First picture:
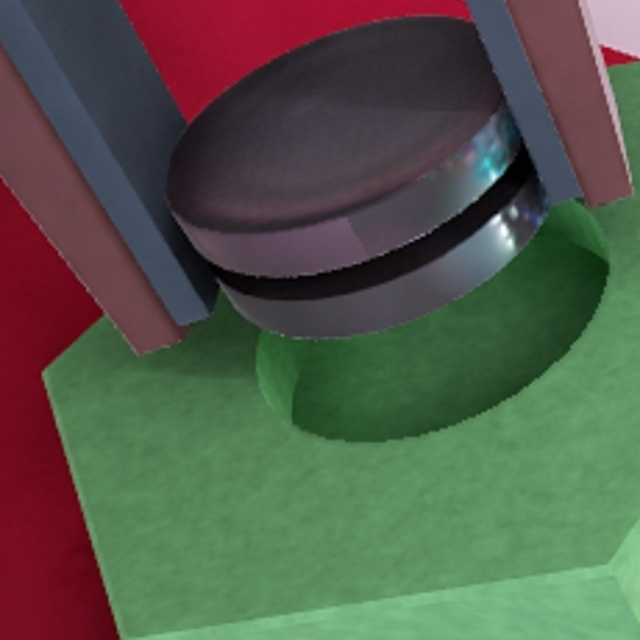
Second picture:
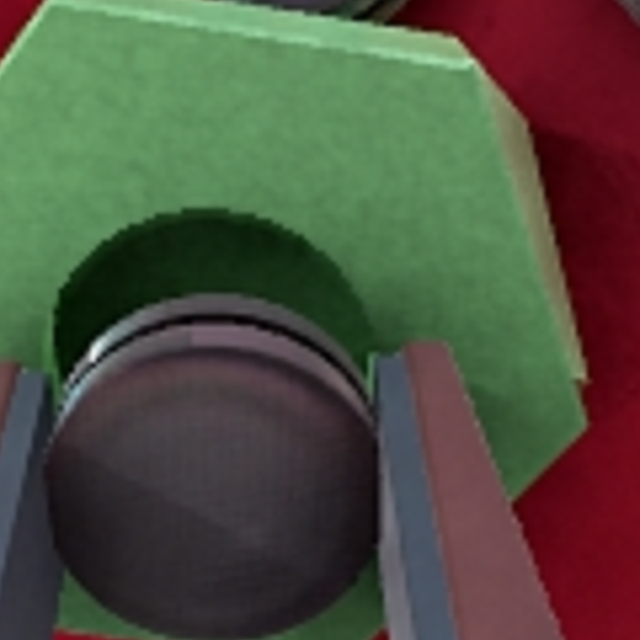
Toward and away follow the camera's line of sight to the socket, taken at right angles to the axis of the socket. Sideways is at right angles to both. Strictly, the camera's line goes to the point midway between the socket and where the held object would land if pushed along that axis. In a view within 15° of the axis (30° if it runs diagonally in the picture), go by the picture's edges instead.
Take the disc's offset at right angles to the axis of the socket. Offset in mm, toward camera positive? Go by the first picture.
-5.1 mm

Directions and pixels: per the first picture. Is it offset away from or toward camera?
Away

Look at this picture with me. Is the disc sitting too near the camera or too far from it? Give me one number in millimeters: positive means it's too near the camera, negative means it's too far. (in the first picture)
-5.1 mm

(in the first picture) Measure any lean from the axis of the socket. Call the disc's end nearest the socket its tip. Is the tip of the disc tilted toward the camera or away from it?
toward

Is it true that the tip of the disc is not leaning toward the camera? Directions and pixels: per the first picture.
No

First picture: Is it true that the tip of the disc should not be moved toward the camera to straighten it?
Yes
